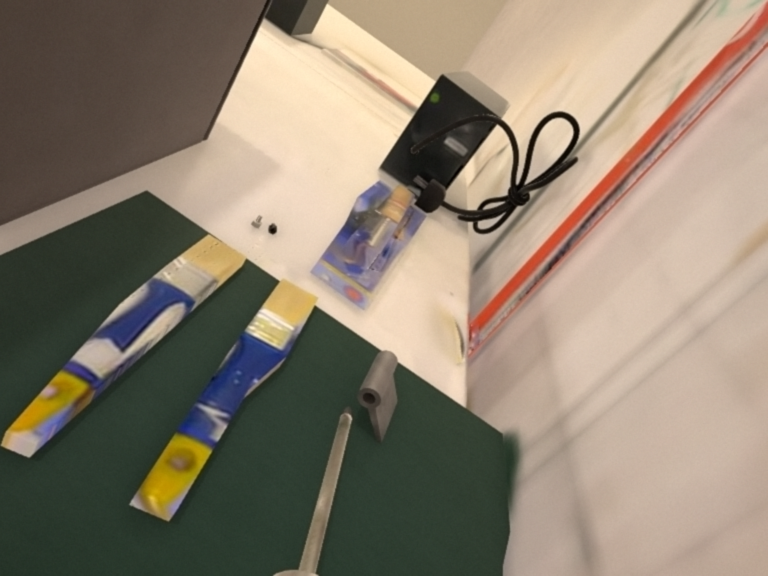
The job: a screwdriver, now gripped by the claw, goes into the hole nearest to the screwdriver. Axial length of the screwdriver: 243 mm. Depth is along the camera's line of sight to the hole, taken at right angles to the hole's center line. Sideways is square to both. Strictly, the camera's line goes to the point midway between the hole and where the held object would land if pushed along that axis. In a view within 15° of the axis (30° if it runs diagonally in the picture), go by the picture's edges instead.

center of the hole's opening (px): [369, 398]
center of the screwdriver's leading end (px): [348, 408]
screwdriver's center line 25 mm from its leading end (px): [342, 435]
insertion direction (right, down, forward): [0.24, -0.38, 0.89]
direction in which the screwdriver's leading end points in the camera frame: [0.06, -0.33, 0.94]
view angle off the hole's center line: 38°
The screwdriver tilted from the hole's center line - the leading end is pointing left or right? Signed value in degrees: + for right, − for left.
-8
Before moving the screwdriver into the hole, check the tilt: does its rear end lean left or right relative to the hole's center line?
right
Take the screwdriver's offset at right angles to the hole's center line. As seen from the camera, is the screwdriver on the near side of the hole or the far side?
near
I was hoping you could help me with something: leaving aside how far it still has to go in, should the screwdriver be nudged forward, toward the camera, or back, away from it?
back
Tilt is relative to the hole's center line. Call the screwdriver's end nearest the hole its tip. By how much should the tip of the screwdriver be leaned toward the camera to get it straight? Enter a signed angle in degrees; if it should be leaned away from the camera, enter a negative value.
8°
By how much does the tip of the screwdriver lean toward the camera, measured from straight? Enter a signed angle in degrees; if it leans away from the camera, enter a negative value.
-8°
